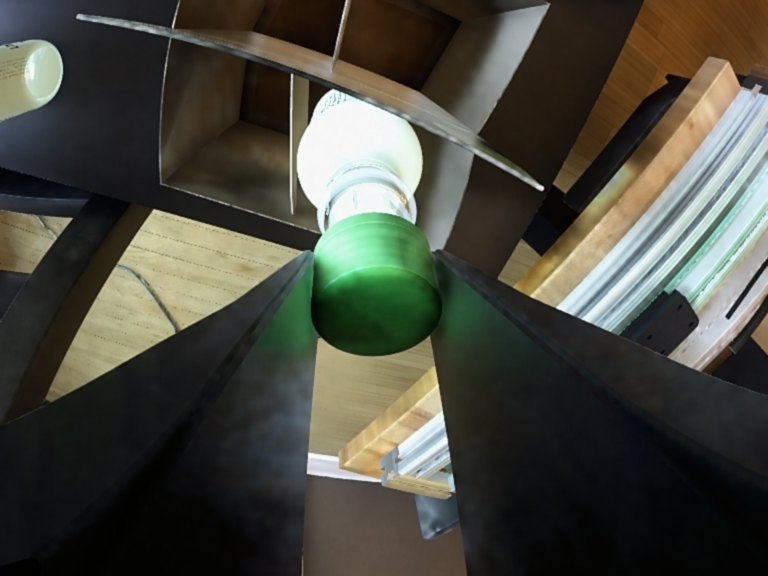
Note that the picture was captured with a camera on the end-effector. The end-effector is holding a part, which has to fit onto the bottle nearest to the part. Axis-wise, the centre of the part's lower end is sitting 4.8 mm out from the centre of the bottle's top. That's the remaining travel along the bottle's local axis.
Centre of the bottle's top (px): (372, 248)
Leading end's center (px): (372, 261)
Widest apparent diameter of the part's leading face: 118 px
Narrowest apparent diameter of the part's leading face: 92 px
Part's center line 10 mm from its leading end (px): (375, 294)
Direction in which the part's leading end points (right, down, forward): [-0.08, -0.68, 0.73]
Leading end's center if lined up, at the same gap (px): (373, 258)
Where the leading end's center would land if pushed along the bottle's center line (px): (371, 251)
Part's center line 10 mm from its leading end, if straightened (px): (376, 288)
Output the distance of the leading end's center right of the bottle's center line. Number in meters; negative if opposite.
-0.0003
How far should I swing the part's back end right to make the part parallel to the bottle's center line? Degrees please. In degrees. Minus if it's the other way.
2
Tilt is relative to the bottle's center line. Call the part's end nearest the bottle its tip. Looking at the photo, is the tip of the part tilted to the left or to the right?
To the right.
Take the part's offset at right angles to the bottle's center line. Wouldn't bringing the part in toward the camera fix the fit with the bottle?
Yes
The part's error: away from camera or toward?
Away from the camera.
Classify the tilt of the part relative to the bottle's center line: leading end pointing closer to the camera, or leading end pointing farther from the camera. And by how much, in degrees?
9° closer
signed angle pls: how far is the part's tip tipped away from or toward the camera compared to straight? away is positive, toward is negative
-9°
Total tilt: 9°
